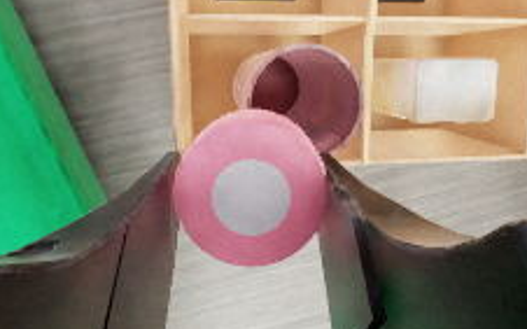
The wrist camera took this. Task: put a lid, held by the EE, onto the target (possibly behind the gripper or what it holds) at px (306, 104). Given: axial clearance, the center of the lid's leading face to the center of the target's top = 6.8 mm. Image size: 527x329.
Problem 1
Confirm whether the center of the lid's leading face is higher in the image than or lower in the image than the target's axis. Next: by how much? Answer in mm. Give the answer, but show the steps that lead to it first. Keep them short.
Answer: Leading end at (253, 175), target at (306, 104)
Gap along the axis ≈ 6.8 mm
Pushed straight on, it lands at (251, 170)
Its miss has a component of 65.1 px toward the bottom of the picture
Scale that way ≈ 2.85 px/mm
Offset = 65.1 / 2.85 = 22.8 mm
So: lower, 22.8 mm
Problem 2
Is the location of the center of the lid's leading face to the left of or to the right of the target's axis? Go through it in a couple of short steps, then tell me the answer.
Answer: Leading end at (253, 175), target at (306, 104)
Gap along the axis ≈ 6.8 mm
Pushed straight on, it lands at (251, 170)
Its miss has a component of 54.9 px to the left
Scale that way ≈ 2.86 px/mm
Offset = 54.9 / 2.86 = 19.2 mm
So: left
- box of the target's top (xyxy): [247, 43, 363, 162]
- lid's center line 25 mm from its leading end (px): (251, 197)
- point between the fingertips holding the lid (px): (251, 147)
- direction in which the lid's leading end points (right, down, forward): [-0.03, -0.16, 0.99]
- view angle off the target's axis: 13 deg
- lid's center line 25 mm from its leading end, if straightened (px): (261, 197)
